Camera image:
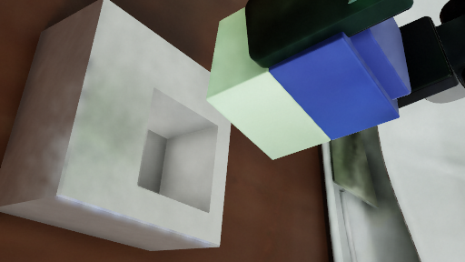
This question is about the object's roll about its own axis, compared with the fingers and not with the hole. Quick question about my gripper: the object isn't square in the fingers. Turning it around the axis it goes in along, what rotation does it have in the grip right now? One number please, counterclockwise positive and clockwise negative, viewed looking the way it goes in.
-10°
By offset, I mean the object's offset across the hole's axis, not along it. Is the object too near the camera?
No
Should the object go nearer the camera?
Yes
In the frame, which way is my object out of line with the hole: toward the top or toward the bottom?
top
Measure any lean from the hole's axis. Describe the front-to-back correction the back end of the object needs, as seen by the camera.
Leaning toward the camera
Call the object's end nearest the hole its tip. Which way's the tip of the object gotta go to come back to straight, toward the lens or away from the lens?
Away
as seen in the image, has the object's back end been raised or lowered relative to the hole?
it's been raised.
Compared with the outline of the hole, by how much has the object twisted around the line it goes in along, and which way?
Clockwise, 11°.
